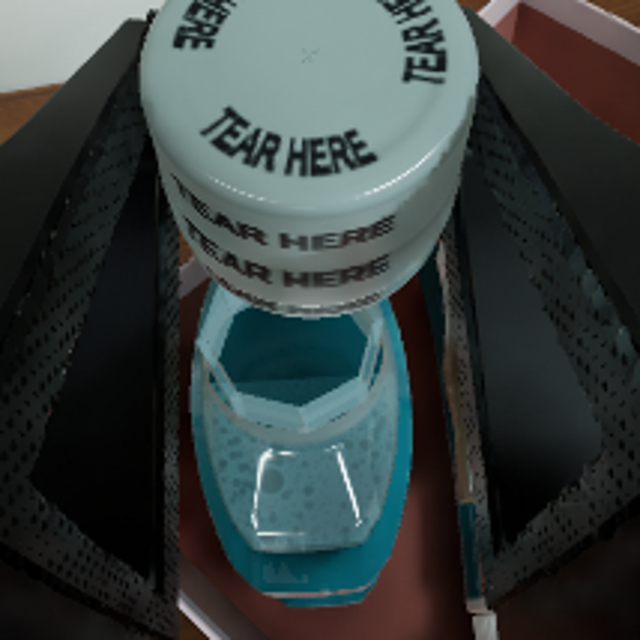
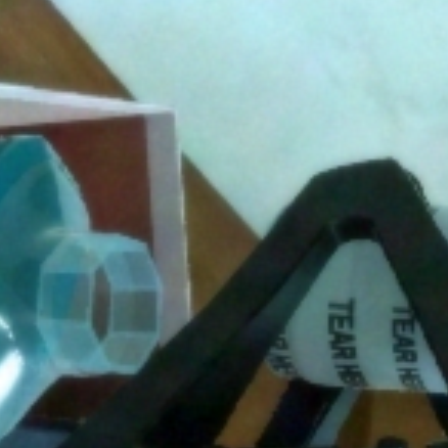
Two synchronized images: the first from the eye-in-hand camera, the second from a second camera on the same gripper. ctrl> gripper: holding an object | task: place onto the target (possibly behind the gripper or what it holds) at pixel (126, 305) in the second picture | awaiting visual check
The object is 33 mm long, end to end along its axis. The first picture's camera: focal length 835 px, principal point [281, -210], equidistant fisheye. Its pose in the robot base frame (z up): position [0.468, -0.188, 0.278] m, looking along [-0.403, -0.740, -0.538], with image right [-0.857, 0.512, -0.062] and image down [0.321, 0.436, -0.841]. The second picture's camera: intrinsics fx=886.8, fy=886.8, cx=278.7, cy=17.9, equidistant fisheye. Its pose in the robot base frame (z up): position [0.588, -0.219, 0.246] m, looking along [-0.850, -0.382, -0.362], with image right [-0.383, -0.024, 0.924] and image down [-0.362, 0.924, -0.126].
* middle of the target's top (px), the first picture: [290, 332]
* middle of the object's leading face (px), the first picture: [312, 197]
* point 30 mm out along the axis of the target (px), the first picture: [276, 246]
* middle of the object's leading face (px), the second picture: [289, 287]
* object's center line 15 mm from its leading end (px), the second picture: [371, 294]
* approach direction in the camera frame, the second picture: [-0.92, 0.13, 0.36]
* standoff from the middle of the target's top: 28.5 mm
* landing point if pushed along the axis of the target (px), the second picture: [148, 287]
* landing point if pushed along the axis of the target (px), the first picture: [319, 287]

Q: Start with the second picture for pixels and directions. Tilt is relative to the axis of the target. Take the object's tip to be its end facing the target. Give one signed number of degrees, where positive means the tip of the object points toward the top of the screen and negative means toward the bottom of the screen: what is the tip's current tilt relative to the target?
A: 5.4

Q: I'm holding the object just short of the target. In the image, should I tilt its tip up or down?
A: Down

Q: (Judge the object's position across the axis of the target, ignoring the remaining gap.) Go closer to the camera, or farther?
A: Closer.

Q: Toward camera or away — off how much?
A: 7.7 mm away from the camera.

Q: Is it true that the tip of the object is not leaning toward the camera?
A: Yes

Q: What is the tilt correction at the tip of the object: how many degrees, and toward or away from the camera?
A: 2.5° toward the camera
